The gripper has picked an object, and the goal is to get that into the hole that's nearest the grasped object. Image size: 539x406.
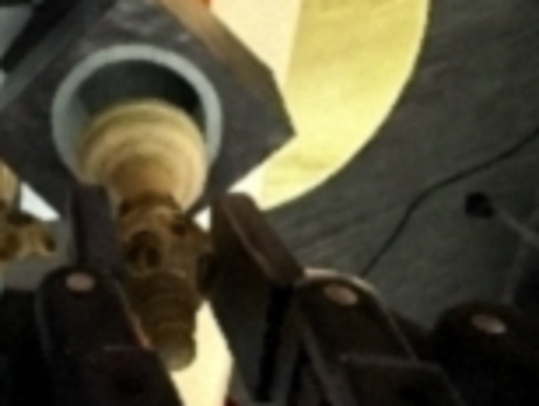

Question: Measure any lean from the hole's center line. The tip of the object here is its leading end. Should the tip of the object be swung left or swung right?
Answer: It should be swung right.
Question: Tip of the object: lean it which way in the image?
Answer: Right
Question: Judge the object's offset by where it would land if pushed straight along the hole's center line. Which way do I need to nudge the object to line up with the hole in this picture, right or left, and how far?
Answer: Left, 1.3 mm
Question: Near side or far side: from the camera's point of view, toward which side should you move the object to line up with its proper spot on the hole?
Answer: Near side
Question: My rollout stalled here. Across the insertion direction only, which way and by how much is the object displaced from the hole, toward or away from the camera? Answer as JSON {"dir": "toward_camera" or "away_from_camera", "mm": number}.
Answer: {"dir": "away_from_camera", "mm": 4.1}
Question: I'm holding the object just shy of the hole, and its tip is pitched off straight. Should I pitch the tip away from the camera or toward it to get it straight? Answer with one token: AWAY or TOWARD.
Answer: AWAY
